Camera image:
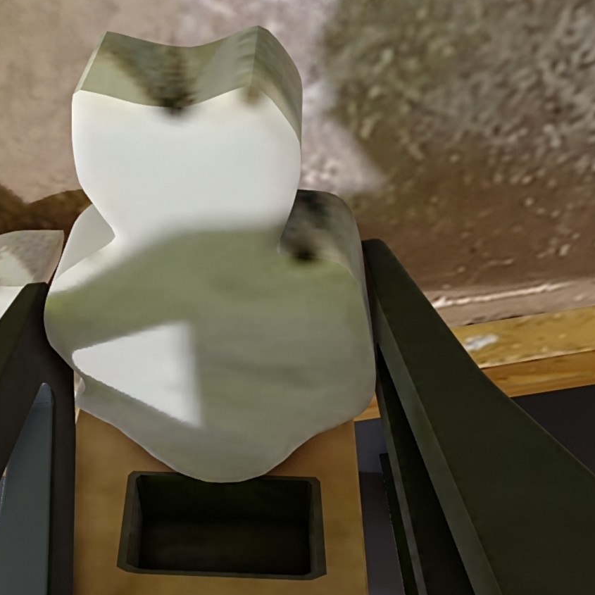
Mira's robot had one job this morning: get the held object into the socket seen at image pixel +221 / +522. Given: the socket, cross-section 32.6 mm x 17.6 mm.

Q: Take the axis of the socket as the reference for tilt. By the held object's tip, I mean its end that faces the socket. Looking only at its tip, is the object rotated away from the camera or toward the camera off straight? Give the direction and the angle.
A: Away from the camera, 3.8°
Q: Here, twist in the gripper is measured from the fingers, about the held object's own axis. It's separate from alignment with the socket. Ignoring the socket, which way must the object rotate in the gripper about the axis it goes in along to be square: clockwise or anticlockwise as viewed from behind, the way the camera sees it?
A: anticlockwise
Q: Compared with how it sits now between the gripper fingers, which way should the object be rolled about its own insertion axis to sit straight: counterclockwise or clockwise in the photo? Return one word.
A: counterclockwise
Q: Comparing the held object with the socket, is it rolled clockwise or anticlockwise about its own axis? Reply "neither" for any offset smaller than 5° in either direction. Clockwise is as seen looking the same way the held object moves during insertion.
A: neither
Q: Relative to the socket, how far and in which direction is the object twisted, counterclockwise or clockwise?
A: It's twisted 4.0° clockwise.
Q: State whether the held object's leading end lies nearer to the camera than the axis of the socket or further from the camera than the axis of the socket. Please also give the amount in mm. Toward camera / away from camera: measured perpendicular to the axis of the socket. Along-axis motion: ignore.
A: further, 14.4 mm
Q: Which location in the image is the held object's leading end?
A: (216, 449)
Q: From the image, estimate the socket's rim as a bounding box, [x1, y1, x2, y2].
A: [119, 474, 317, 576]
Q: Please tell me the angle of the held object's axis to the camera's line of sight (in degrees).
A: 30.8°
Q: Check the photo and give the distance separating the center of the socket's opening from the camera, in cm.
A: 13.5 cm
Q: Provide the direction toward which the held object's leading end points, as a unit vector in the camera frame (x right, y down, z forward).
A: [0.01, 0.71, 0.70]
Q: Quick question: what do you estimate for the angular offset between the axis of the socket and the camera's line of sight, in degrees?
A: 29.4°
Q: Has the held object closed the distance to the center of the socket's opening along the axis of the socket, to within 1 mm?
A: yes
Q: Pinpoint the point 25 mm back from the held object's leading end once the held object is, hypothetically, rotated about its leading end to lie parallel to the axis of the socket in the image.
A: (211, 360)
